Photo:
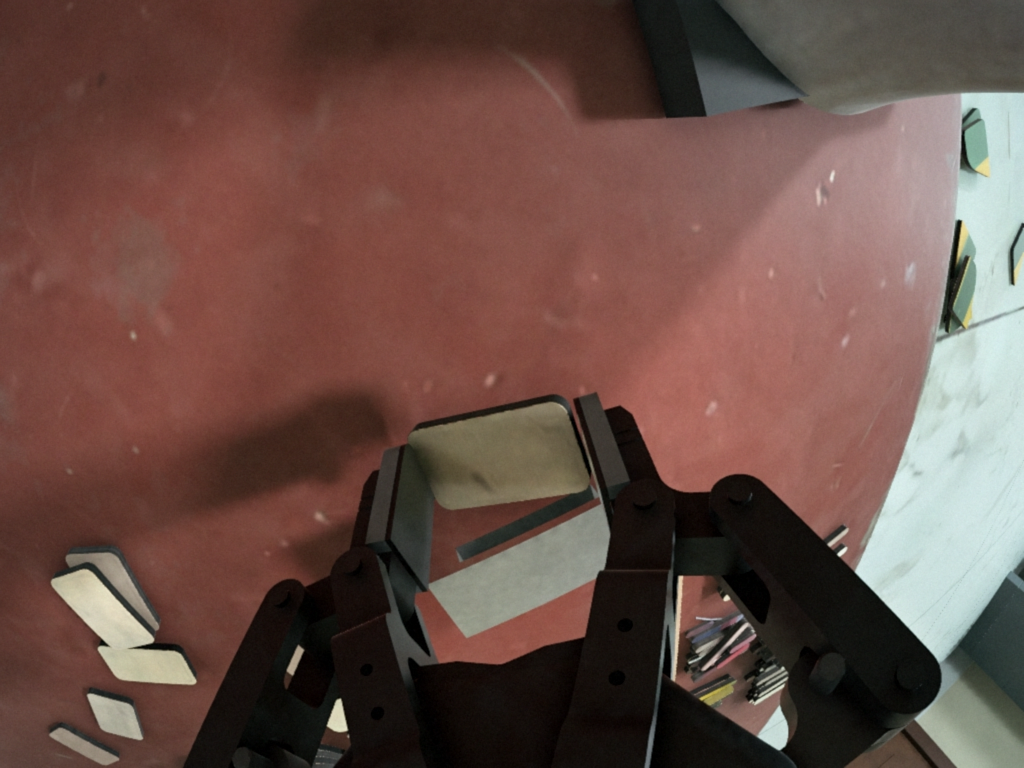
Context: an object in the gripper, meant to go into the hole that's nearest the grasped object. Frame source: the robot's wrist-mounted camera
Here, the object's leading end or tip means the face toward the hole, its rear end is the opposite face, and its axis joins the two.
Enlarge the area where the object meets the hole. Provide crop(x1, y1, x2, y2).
crop(400, 420, 730, 750)
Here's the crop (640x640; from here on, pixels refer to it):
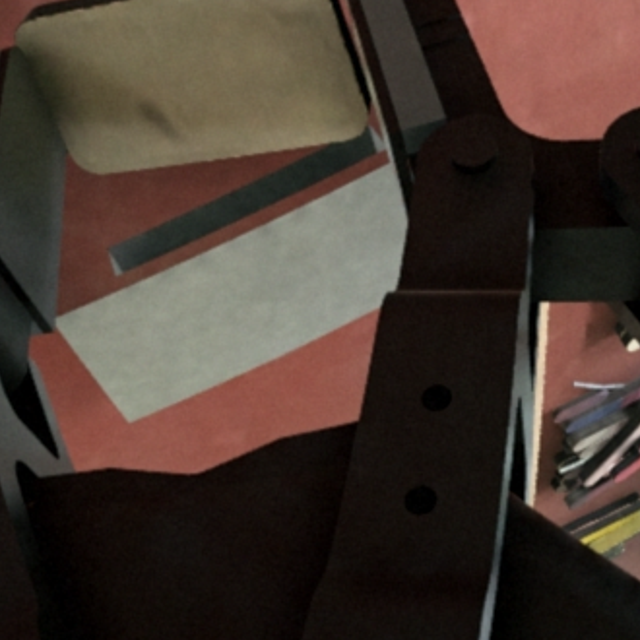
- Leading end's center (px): (223, 149)
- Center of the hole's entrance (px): (246, 200)
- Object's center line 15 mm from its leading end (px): (188, 68)
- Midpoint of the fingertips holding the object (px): (192, 68)
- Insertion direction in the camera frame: [0.30, 0.82, 0.49]
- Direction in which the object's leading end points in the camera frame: [0.34, 0.88, 0.35]
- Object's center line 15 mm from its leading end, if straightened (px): (191, 76)
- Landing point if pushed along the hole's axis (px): (258, 229)
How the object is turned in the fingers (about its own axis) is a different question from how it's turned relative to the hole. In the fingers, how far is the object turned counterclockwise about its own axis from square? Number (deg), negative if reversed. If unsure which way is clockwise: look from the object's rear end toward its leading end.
-15
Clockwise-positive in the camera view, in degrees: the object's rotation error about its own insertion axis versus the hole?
29°
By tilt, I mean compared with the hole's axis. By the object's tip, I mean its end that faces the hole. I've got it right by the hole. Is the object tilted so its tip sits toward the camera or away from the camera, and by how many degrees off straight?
Tip toward the camera, 9°
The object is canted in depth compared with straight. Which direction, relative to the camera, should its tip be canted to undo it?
Away from the camera
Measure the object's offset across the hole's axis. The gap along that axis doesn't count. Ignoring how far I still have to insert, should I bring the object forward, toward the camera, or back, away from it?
I should bring it back.
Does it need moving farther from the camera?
Yes.
